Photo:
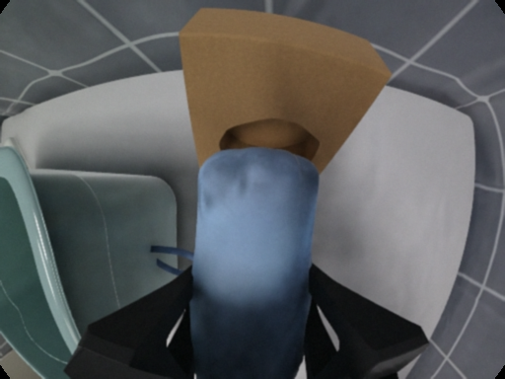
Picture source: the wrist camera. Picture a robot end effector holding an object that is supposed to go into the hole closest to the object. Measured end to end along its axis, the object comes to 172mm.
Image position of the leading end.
(259, 156)
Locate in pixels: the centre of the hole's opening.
(269, 150)
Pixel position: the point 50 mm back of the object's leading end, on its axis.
(253, 262)
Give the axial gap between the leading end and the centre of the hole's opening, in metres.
0.0146 m
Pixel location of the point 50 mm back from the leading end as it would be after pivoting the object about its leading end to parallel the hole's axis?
(252, 265)
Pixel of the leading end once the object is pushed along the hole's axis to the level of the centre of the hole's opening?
(260, 133)
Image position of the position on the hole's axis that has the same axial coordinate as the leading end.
(268, 172)
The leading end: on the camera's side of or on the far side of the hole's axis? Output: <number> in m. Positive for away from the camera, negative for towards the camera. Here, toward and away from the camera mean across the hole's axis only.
-0.0153
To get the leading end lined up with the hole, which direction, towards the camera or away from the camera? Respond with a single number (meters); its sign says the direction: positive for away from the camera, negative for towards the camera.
0.0153
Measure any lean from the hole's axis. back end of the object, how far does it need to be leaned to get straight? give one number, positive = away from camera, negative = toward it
-19°
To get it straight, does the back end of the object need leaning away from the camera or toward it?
Toward the camera
